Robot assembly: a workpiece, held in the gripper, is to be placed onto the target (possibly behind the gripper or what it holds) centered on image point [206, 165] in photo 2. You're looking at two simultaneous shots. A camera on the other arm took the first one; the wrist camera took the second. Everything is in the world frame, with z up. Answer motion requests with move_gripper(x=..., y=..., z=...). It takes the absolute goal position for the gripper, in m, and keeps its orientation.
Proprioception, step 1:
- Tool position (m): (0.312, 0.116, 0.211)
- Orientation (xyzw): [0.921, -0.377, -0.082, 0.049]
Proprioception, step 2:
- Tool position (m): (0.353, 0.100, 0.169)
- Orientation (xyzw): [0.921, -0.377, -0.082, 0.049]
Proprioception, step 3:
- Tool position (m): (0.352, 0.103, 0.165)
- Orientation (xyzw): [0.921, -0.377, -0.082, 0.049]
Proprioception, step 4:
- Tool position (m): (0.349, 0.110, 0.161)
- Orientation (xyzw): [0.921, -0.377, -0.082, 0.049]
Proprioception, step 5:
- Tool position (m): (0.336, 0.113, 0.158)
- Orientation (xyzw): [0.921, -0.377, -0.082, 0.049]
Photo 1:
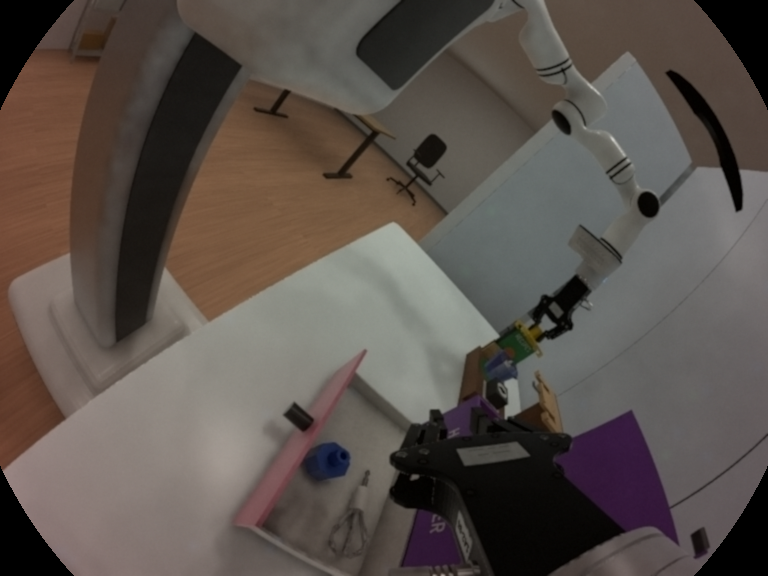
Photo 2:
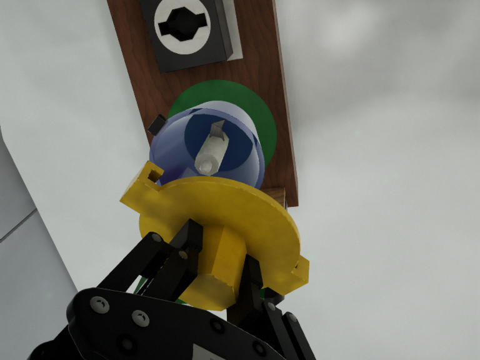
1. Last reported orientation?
[0.921, -0.377, -0.082, 0.049]
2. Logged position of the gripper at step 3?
(0.352, 0.103, 0.165)
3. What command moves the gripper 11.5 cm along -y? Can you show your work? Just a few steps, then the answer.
Now at (0.336, 0.113, 0.158)
Move by (0.000, -0.115, 0.000)
x: 0.336 + 0.000 = 0.336
y: 0.113 - 0.115 = -0.002
z: 0.158 + 0.000 = 0.158
Answer: move_gripper(x=0.336, y=-0.002, z=0.158)
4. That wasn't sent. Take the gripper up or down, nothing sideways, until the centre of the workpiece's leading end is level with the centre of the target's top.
move_gripper(x=0.336, y=0.113, z=0.102)
